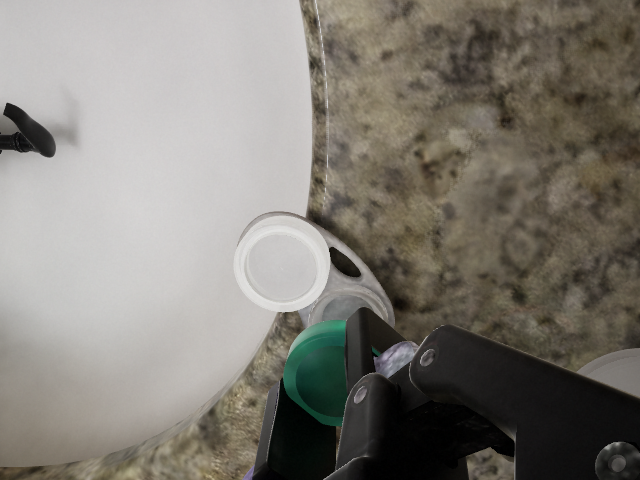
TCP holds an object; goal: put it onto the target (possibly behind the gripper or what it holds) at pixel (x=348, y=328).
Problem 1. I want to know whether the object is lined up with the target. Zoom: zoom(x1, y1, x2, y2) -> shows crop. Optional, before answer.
zoom(250, 250, 440, 440)
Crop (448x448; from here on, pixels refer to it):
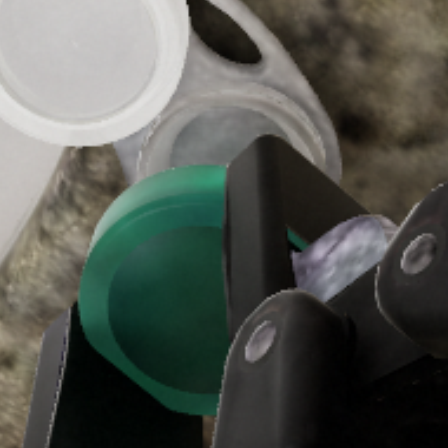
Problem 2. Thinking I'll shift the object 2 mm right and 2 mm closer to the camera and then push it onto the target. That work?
Yes. It's already straight, so go ahead.
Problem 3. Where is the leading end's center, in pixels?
(208, 272)
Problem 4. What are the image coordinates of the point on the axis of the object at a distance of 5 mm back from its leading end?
(205, 293)
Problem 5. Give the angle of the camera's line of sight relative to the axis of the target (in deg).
28
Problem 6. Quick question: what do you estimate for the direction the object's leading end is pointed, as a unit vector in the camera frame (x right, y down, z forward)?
[0.09, -0.32, 0.94]
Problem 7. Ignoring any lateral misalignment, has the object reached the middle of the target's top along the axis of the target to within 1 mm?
no
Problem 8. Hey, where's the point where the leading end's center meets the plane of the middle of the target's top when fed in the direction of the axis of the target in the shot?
(216, 196)
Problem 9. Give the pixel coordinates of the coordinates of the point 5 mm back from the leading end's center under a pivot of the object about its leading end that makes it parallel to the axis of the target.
(206, 293)
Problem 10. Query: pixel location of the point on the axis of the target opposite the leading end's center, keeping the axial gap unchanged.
(224, 260)
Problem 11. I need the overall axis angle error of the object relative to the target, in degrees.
0
